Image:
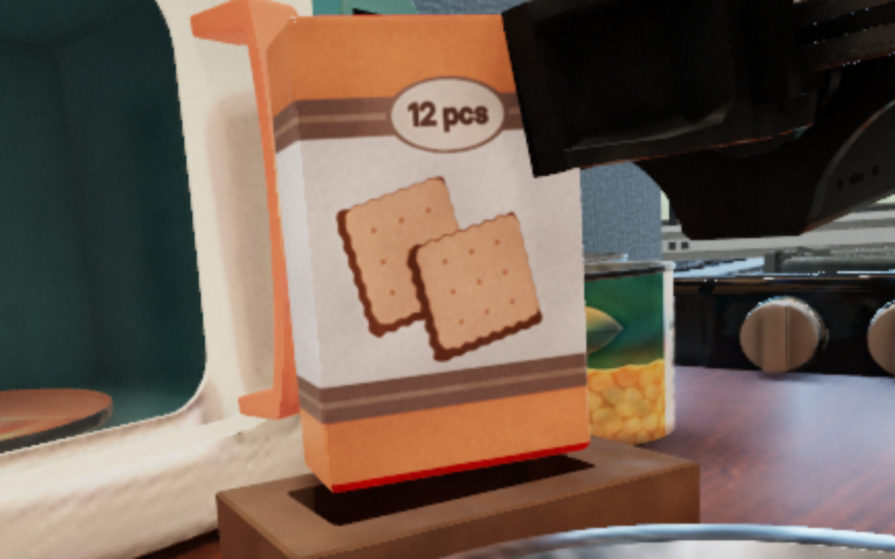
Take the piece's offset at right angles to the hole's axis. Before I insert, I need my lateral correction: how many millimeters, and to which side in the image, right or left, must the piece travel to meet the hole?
0.8 mm, left

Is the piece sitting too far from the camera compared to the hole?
Yes
